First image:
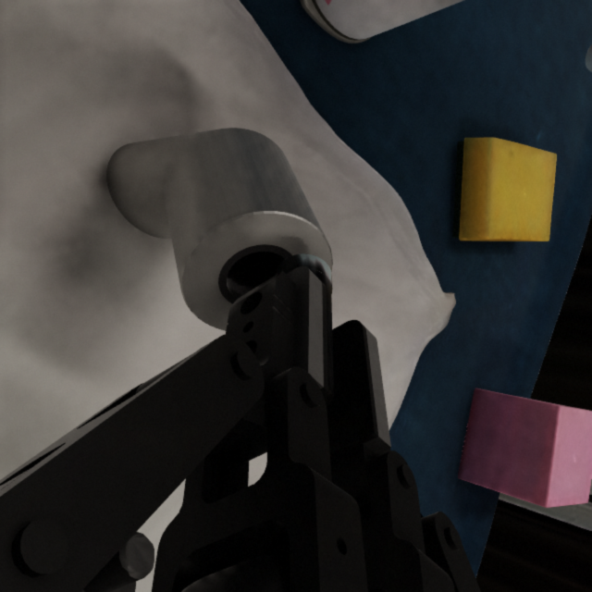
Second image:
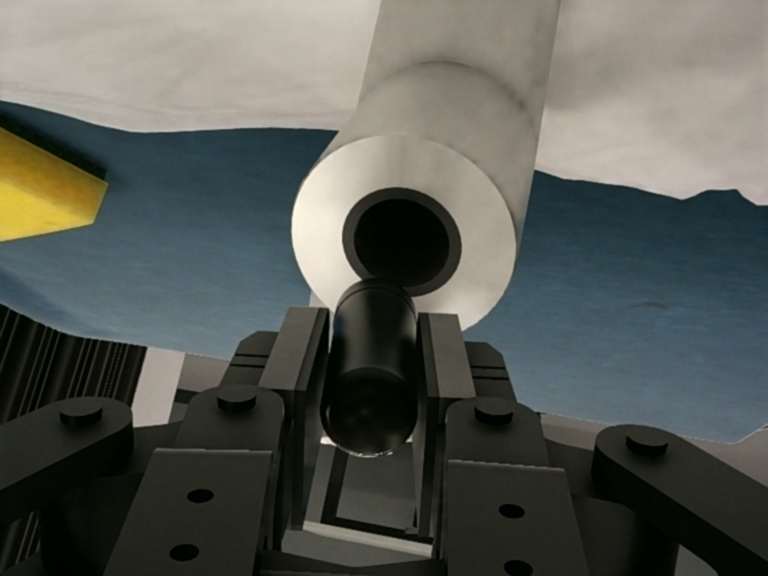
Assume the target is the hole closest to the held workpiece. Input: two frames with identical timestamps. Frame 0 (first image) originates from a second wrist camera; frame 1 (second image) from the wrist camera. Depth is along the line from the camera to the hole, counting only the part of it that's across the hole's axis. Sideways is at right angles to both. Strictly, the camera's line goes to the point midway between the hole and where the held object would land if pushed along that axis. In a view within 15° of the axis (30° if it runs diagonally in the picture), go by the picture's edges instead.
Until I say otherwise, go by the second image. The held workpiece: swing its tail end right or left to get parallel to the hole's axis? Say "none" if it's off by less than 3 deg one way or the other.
left

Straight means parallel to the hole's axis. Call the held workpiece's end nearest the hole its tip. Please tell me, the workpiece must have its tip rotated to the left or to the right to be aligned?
To the right.

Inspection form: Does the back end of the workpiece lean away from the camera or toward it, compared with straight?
The back end leans 14° toward the camera.

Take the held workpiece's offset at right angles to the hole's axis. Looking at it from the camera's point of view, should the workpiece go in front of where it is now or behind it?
front

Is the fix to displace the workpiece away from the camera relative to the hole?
No
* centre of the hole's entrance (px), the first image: (258, 277)
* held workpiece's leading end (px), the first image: (303, 275)
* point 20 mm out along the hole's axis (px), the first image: (274, 323)
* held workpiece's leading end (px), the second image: (375, 316)
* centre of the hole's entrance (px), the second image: (401, 244)
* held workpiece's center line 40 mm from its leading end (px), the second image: (369, 403)
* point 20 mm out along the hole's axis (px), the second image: (379, 292)
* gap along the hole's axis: 8 mm
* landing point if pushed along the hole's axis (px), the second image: (384, 295)
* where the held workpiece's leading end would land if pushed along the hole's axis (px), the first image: (296, 257)

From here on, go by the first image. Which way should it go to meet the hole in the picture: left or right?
Left

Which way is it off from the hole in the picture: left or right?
Right

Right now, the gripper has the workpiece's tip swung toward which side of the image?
Right
